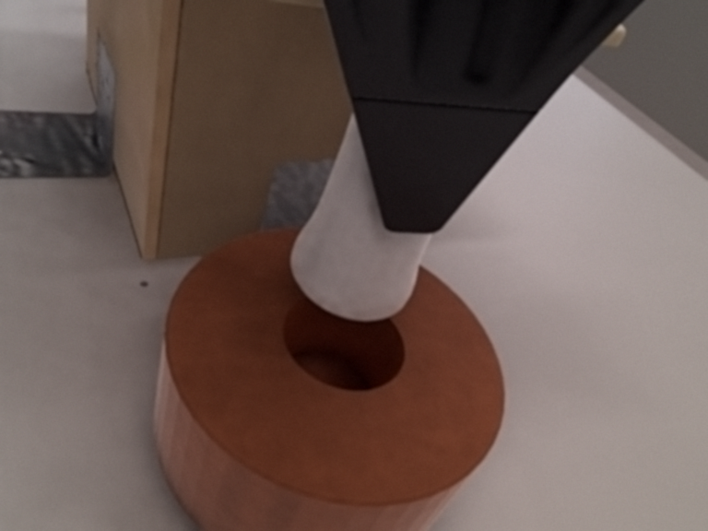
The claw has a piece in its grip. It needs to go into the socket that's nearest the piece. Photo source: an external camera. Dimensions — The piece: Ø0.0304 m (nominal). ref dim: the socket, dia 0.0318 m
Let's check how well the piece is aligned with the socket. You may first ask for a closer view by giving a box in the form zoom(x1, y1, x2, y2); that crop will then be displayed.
zoom(210, 180, 480, 450)
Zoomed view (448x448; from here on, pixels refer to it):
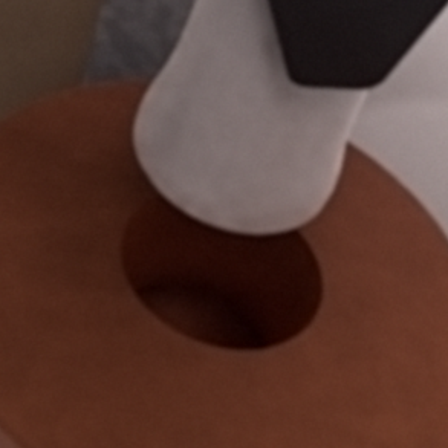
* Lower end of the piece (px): [230, 159]
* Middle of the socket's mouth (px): [223, 262]
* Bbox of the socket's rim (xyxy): [120, 186, 323, 350]
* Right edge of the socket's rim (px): [321, 302]
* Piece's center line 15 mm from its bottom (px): [264, 85]
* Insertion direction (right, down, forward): [-0.28, 0.72, 0.63]
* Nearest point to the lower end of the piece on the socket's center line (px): [249, 201]
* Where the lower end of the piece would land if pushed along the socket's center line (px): [207, 221]
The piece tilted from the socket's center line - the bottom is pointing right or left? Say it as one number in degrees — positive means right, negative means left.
-2
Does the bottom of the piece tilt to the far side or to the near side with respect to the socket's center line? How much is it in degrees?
1 deg to the far side
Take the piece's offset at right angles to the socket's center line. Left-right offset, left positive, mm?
5 mm
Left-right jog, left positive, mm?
-5 mm
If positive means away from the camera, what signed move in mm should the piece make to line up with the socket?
-7 mm
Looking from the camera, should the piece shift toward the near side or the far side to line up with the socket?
Near side
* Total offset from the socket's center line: 8 mm
